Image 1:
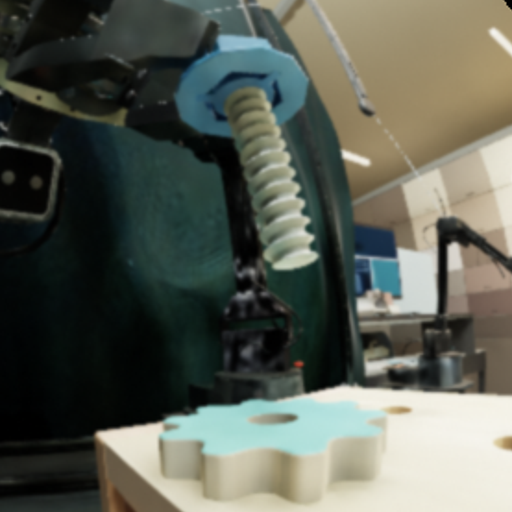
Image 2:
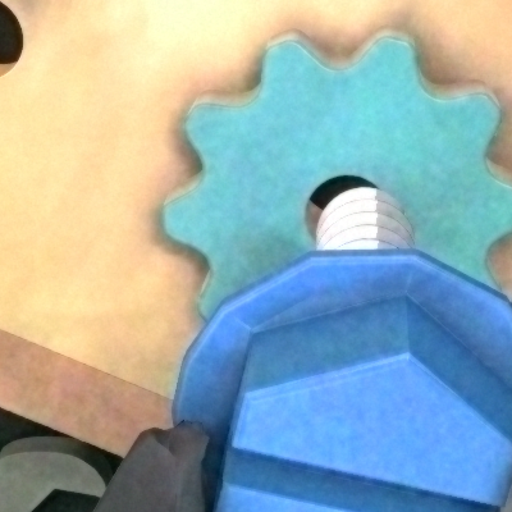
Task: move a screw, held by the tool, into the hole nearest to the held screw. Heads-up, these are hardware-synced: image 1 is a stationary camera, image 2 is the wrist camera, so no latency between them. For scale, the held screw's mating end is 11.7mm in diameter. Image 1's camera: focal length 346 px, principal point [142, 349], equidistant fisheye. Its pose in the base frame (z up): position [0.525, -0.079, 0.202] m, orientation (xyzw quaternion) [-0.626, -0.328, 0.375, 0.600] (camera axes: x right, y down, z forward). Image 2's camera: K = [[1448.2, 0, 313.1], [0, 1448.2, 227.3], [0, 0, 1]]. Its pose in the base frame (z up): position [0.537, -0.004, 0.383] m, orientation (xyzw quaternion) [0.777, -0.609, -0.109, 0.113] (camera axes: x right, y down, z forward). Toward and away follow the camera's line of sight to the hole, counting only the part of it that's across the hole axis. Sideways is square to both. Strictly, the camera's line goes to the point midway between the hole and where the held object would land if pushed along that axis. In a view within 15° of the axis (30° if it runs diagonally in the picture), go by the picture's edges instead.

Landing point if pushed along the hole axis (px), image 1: [306, 422]
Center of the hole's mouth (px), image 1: [272, 418]
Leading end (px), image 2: [362, 225]
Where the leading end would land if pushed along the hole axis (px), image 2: [362, 154]
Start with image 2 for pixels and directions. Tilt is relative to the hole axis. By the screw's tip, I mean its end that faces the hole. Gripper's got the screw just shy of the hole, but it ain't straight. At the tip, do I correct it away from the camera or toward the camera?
Away
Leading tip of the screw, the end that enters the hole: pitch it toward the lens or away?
Away
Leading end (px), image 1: [295, 264]
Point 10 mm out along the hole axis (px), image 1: [270, 374]
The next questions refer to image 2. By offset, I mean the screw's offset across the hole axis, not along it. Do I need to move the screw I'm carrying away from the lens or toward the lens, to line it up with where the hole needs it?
I need to move it away from the lens.
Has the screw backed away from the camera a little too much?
No
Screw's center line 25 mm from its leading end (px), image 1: [268, 162]
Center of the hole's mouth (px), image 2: [347, 215]
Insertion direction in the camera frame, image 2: [0.03, -0.31, 0.95]
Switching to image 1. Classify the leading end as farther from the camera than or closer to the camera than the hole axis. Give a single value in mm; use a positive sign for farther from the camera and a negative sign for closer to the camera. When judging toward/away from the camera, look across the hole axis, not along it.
-5.4
